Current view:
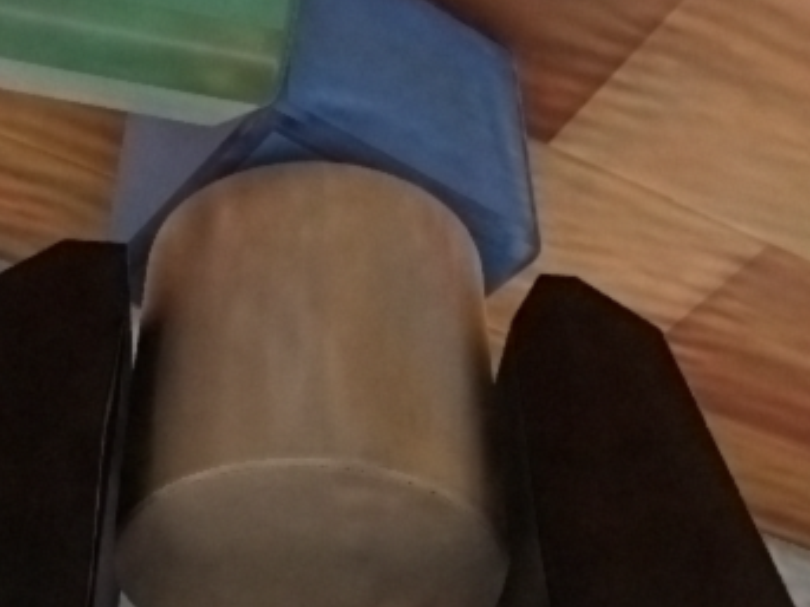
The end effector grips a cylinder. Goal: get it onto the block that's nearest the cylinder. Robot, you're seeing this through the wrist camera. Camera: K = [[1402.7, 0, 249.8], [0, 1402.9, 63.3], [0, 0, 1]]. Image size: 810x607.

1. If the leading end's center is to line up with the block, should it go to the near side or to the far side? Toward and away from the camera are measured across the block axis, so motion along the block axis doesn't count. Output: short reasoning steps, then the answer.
Leading end at (313, 274), block at (315, 275)
Gap along the axis ≈ 1.9 mm
Pushed straight on, it lands at (314, 258)
Its miss has a component of 17.3 px to the near side
Scale that way ≈ 7.35 px/mm
Offset = 17.3 / 7.35 = 2.4 mm
Final answer: far side
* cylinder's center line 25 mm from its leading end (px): (309, 530)
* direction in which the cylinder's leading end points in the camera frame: [0.05, -0.66, 0.75]
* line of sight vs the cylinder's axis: 49°
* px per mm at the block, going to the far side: 7.3
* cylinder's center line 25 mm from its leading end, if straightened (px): (308, 530)
